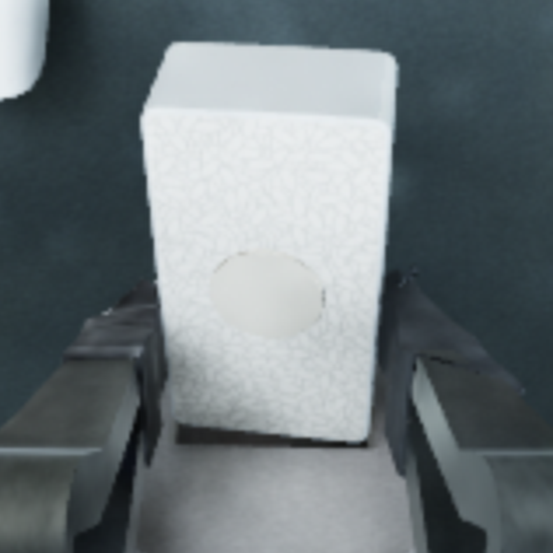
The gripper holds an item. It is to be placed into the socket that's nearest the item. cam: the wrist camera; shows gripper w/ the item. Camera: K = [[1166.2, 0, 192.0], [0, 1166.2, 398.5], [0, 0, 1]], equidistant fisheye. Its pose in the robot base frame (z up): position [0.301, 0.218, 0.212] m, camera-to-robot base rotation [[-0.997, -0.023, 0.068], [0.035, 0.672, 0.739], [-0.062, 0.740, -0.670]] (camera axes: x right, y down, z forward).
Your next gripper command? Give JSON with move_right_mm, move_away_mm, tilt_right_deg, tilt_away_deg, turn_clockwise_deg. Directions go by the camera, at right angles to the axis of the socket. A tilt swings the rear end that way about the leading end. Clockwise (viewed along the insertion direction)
{"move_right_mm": -0.5, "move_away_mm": -0.1, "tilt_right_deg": 1, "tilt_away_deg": 0, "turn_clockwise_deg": -7}

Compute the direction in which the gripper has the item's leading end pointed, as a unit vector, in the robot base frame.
[-0.01, 1.00, 0.01]

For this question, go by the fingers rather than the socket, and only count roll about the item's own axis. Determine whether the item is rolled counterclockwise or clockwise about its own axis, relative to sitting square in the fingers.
clockwise

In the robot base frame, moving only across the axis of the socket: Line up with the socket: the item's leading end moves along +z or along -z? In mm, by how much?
0.1 mm +z

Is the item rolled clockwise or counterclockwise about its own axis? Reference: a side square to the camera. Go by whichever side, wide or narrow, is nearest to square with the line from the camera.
clockwise

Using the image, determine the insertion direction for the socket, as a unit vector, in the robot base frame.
[0.00, 1.00, 0.00]

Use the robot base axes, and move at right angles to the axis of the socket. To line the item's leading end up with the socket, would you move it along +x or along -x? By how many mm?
0.5 mm +x

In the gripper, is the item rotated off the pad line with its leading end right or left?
right

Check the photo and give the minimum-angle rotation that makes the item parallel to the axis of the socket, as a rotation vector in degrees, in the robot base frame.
[0, 0, -1]

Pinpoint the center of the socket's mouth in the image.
(273, 401)

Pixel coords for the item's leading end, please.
(276, 395)

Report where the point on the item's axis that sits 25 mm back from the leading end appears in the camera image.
(276, 298)

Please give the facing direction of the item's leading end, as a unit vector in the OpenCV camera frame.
[0.05, 0.68, 0.73]

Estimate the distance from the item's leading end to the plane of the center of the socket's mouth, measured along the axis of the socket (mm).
1.8

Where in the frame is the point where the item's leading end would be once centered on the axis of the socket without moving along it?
(273, 395)

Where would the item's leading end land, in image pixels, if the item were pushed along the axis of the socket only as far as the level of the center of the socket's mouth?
(276, 401)

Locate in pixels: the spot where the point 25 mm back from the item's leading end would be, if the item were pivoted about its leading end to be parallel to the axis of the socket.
(278, 298)

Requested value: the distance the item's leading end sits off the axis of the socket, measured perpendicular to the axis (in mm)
0.5
